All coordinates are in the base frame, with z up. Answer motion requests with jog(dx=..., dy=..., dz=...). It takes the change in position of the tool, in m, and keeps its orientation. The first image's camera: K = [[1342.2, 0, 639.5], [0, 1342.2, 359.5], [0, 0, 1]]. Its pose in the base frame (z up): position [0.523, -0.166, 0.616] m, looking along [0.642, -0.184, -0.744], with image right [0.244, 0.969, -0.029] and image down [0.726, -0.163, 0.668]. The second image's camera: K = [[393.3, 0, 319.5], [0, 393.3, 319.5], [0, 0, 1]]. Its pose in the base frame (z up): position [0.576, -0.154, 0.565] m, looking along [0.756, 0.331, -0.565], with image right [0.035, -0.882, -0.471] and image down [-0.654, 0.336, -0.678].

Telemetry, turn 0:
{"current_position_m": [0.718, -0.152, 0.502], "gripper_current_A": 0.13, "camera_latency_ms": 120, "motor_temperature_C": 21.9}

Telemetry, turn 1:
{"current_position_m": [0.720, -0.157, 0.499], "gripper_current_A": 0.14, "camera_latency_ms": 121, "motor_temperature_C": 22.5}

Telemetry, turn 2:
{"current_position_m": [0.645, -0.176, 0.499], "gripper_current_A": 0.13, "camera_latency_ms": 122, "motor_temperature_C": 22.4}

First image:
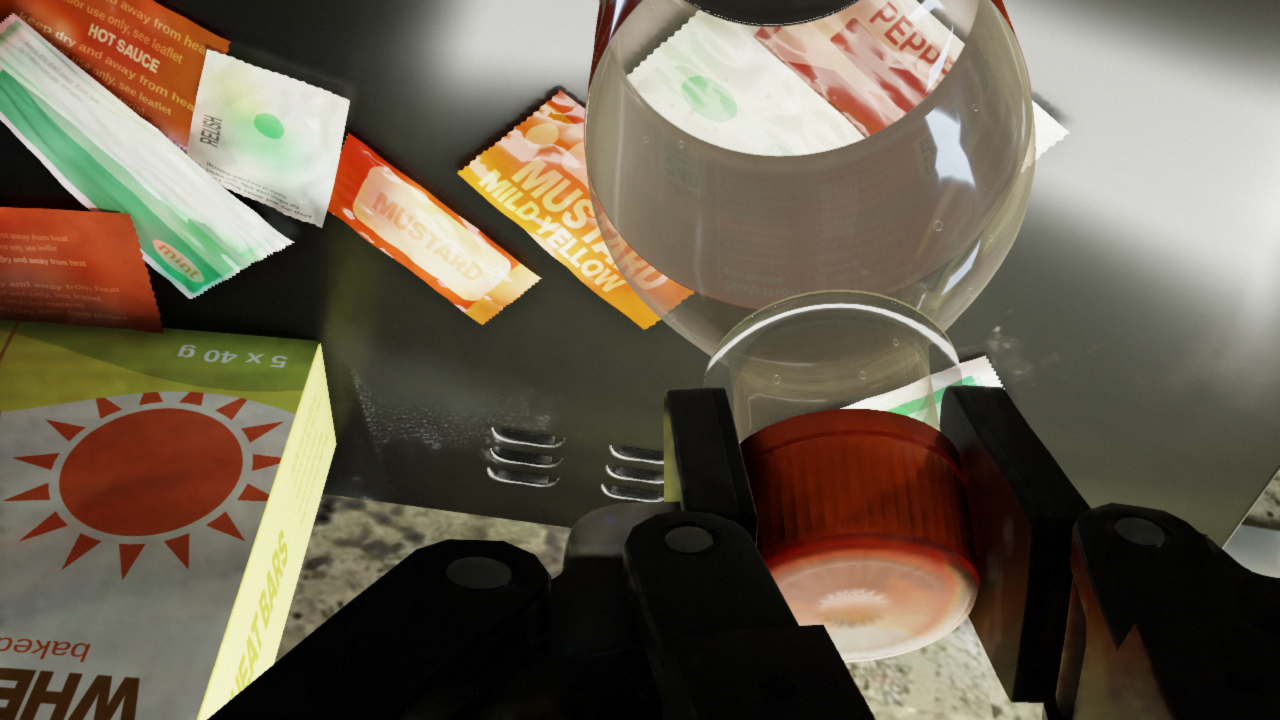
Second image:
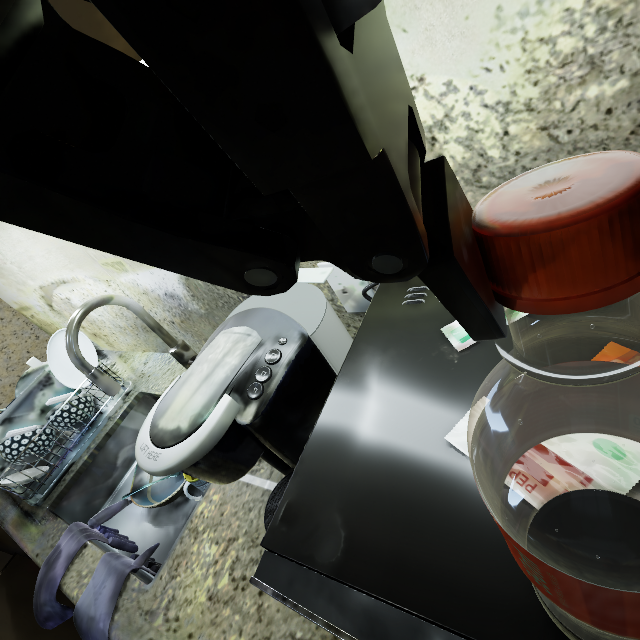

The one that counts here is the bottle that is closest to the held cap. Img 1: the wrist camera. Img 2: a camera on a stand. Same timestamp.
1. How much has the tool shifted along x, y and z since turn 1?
[-0.075, -0.019, 0.000]
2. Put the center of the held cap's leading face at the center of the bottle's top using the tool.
jog(dx=0.000, dy=0.001, dz=-0.015)
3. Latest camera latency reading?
122 ms
